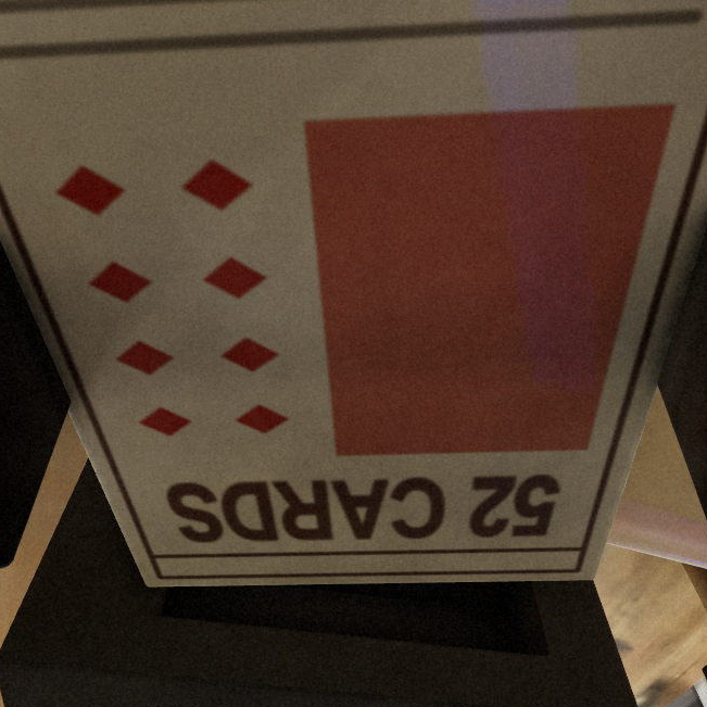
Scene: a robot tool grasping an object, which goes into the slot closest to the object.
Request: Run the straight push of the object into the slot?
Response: No. Swing the object's rear end 12° to the right and 7° away from the viewer, pivoting on its leading end. Shift the object 0.7 mm to the right and 2.7 mm away from the viewer. Then push it straight in.

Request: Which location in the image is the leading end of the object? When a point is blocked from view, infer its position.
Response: [367, 535]

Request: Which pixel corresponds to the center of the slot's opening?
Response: [356, 588]

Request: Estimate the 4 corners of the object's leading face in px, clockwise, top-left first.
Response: [171, 495], [568, 486], [596, 582], [144, 589]

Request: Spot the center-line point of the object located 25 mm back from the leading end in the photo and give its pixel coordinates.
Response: [360, 415]

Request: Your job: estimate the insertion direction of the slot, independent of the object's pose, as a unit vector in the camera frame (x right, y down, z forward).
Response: [-0.18, 0.78, 0.60]

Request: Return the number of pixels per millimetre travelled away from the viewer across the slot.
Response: 4.6

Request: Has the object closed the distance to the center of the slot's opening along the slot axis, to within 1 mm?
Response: No

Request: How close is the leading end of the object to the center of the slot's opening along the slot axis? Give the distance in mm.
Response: 16.2 mm

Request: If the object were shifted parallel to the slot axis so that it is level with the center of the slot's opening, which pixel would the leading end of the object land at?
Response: [348, 599]

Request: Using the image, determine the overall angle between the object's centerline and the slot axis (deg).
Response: 14°
